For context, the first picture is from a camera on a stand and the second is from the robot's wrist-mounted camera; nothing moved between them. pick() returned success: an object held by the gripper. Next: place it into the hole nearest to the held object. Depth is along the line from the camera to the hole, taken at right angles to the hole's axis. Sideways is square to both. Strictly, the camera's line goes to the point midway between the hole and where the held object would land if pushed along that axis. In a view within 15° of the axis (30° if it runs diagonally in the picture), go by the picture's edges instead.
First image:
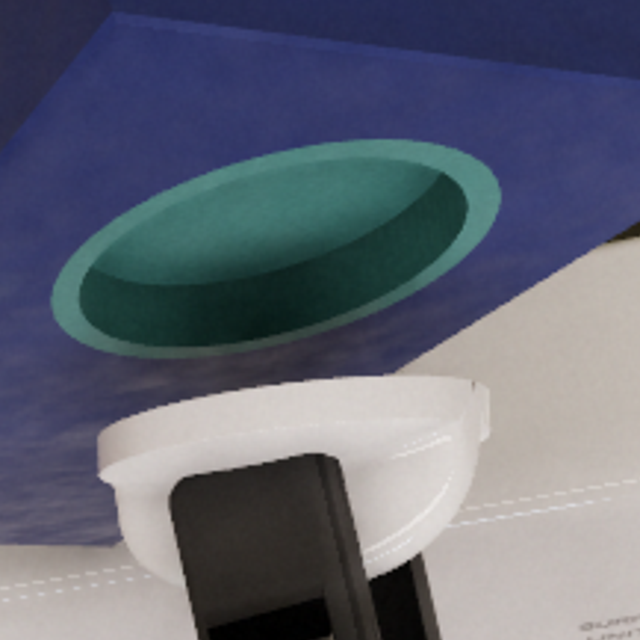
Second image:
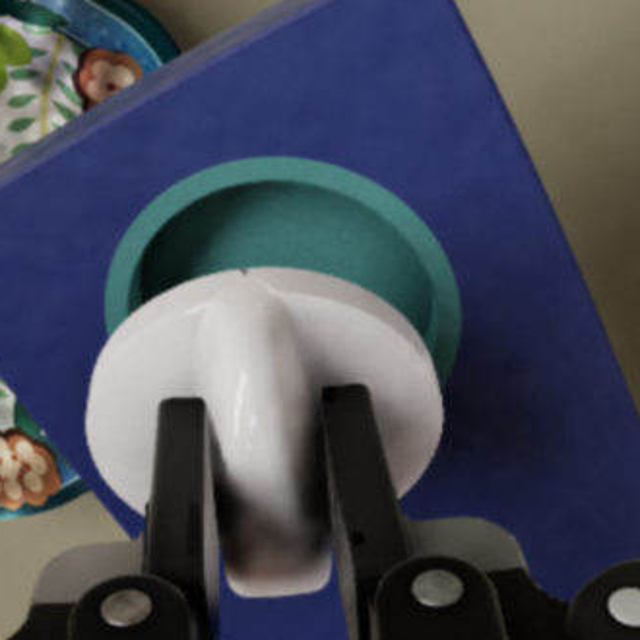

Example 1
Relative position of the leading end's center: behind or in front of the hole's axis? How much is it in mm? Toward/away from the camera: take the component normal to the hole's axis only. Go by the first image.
In front, 0.4 mm

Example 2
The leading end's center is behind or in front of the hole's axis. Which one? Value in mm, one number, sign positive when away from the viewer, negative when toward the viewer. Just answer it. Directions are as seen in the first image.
-0.4

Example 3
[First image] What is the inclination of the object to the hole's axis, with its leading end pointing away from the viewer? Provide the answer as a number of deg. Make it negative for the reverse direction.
-10

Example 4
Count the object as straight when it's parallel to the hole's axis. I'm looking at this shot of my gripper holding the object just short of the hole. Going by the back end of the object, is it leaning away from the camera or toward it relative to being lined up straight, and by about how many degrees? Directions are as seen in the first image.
Away from the camera, 10°

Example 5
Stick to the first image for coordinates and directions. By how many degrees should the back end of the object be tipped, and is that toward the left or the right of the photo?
6°, toward the right.

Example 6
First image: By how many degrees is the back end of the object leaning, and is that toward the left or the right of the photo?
6°, toward the left.

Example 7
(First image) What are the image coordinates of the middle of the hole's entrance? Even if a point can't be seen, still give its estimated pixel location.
(264, 264)

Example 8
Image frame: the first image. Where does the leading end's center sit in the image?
(284, 419)

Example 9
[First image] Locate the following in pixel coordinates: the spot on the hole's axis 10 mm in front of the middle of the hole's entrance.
(274, 329)

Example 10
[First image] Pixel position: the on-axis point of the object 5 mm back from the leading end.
(285, 455)

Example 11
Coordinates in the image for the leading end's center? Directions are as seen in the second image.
(263, 409)

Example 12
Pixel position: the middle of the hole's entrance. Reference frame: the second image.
(280, 326)

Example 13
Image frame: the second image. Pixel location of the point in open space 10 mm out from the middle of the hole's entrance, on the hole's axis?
(275, 358)

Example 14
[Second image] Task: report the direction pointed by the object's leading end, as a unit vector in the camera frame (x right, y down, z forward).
[-0.03, -0.66, 0.75]

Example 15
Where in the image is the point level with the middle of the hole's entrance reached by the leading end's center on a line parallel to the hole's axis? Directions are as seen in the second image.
(277, 328)

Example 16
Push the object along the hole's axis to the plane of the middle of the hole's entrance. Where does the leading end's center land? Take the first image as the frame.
(261, 263)
